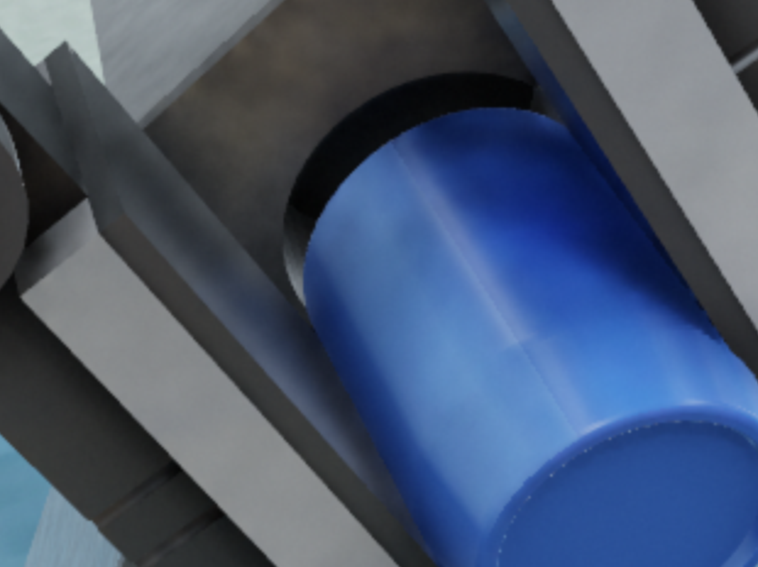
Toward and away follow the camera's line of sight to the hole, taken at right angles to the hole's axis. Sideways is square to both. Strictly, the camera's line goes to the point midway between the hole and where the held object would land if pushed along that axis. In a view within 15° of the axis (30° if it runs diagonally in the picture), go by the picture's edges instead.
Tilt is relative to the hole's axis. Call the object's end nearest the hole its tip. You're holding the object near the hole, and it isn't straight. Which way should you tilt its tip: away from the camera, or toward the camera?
away

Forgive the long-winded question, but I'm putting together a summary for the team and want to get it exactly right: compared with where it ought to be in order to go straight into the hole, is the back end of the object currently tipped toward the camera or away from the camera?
Away

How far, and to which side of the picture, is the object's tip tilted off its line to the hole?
6° to the left
